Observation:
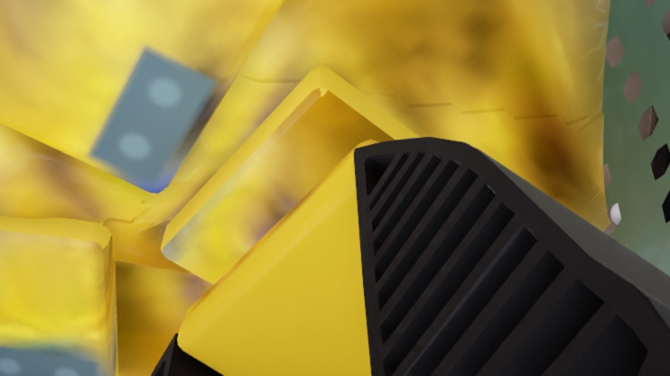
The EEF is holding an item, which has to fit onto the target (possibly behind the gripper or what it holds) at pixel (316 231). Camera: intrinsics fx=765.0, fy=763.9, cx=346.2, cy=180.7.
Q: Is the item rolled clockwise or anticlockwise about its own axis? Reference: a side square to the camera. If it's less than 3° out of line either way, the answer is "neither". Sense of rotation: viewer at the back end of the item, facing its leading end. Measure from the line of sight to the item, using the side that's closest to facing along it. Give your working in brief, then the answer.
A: Across its leading end, its midline runs from (266, 228) to (456, 358)
Square to the camera, that would run from (244, 275) to (489, 317)
So it's rolled about 33° clockwise
Answer: Clockwise
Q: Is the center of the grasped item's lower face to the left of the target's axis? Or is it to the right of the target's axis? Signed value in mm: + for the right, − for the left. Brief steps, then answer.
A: Leading end at (366, 296), target at (316, 231)
Gap along the axis ≈ 17.2 mm
Pushed straight on, it lands at (363, 214)
Its miss has a component of 47.3 px to the right
Scale that way ≈ 6.73 px/mm
Offset = 47.3 / 6.73 = 7.0 mm
Answer: +7.0
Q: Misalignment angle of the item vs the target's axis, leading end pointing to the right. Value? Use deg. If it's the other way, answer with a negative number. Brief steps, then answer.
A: Leading end at (366, 296)
10 mm back along its center line: (356, 355)
If it were straight, that would be at (367, 355)
The difference has a component of 11.1 px to the left
At about 8.43 px/mm, that's 11.1 / 8.43 = 1.3 mm
Its back end leans asin(1.3 / 10) = 7° that way, so its leading end points to the right
Answer: +7
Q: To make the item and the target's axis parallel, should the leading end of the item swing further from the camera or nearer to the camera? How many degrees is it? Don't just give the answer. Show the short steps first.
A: If it were straight, the item would be seen about 44° from end-on
It's seen about 44° from end-on
Its back end leans 44 - 44 = 0°
Answer: 0°
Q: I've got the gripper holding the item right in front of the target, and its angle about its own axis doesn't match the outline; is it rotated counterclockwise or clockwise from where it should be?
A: It's rotated 2° counterclockwise from where it should be.
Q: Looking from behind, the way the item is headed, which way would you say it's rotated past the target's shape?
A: Counterclockwise.
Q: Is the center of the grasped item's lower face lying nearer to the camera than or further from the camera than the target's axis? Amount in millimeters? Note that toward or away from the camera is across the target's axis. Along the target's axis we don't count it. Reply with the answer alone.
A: 3.5 mm nearer
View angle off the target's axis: 40°
